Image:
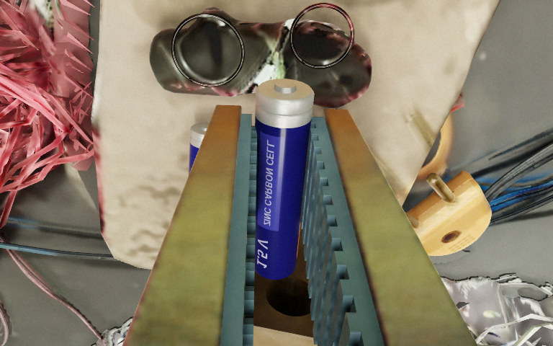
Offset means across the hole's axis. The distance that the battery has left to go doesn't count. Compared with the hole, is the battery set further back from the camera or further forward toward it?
Further back
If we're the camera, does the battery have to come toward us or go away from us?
toward us
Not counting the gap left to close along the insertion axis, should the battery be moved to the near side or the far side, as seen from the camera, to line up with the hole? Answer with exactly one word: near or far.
near
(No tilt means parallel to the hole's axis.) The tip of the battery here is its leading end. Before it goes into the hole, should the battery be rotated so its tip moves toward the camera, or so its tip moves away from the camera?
It should be rotated so its tip moves toward the camera.
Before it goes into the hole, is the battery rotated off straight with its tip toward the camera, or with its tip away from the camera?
It's rotated with its tip away from the camera.
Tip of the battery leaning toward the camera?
No
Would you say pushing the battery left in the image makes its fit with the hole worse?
Yes
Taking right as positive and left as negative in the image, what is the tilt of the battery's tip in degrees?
4.5°
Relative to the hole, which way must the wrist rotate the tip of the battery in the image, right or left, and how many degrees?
Left, 4.5 degrees
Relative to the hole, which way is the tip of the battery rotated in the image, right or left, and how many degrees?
Right, 4.5 degrees
